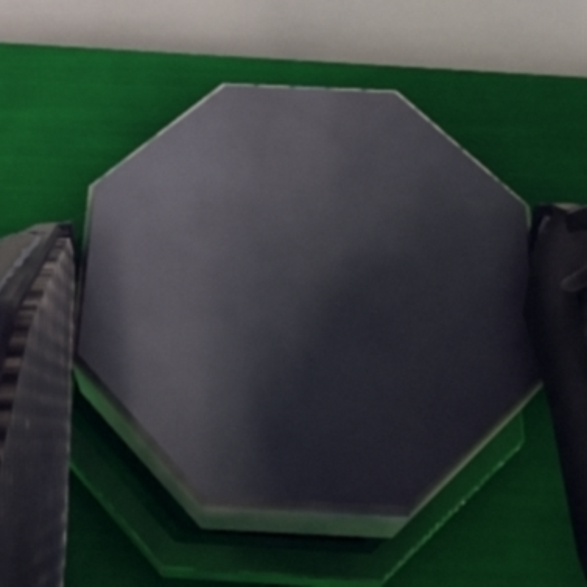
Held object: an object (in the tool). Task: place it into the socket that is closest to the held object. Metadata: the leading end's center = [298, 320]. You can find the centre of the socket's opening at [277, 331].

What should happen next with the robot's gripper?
Swing the object's top 3.6 degrees away from the camera, pivoting on its leading end. Shift the object 0.0020 m left and 0.0023 m away from the camera. Then guide it straight in.
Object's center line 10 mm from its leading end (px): [306, 284]
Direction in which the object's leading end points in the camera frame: [0.00, 0.44, 0.90]
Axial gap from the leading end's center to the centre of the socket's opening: 0.0088 m
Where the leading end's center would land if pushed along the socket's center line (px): [291, 353]
